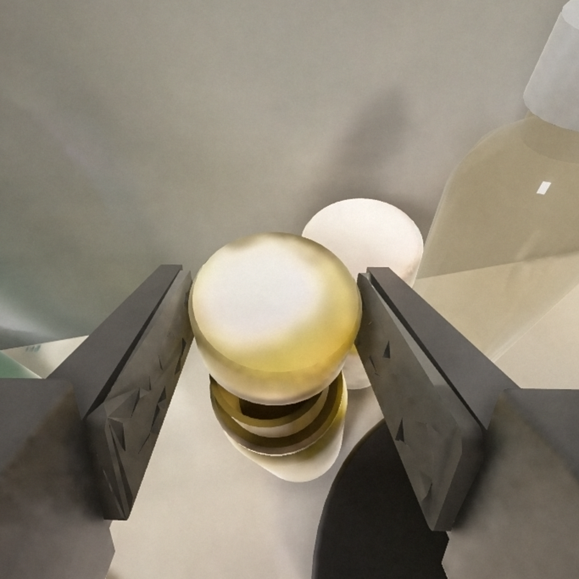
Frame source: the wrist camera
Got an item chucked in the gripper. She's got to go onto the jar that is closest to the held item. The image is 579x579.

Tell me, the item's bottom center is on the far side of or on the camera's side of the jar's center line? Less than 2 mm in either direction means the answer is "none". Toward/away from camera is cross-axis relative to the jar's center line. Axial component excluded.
far side

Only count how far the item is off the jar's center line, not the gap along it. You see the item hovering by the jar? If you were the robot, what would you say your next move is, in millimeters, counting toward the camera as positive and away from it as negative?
+4 mm

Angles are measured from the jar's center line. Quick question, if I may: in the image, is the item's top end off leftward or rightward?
It is off 10° rightward.

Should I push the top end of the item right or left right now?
Left
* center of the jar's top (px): (267, 361)
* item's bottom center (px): (272, 329)
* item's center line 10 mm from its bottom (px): (274, 304)
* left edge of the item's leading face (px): (199, 351)
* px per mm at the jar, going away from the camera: 4.4
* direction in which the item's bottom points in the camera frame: [0.00, 0.62, 0.79]
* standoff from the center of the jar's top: 0.006 m
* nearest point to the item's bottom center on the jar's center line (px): (263, 352)
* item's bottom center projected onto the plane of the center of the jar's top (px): (276, 339)
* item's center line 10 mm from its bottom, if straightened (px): (265, 305)
